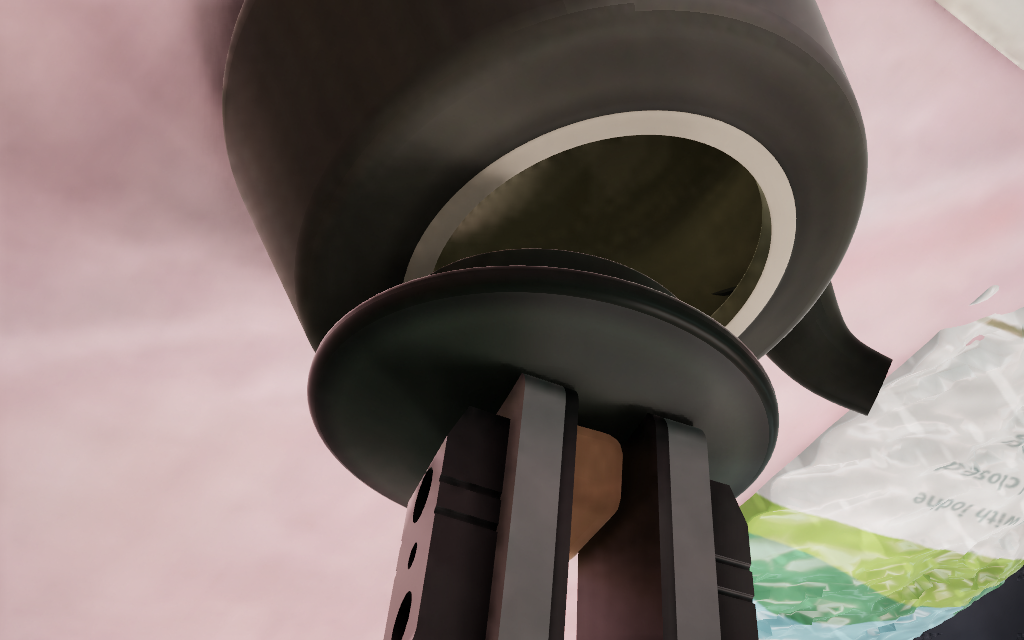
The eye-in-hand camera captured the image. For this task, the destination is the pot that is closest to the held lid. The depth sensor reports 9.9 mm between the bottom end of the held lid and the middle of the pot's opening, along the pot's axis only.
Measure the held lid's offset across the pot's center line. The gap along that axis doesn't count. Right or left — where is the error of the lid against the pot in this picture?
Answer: Left
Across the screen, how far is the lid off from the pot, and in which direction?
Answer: 11 mm to the left
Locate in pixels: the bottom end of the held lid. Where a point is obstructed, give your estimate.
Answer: [546, 350]
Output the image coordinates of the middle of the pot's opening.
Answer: [602, 281]
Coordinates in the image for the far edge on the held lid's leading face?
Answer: [584, 434]
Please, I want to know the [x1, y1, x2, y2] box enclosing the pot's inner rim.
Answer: [428, 135, 772, 401]
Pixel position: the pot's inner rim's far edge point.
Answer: [640, 384]
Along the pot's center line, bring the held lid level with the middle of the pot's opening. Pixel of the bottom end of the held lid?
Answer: [528, 299]
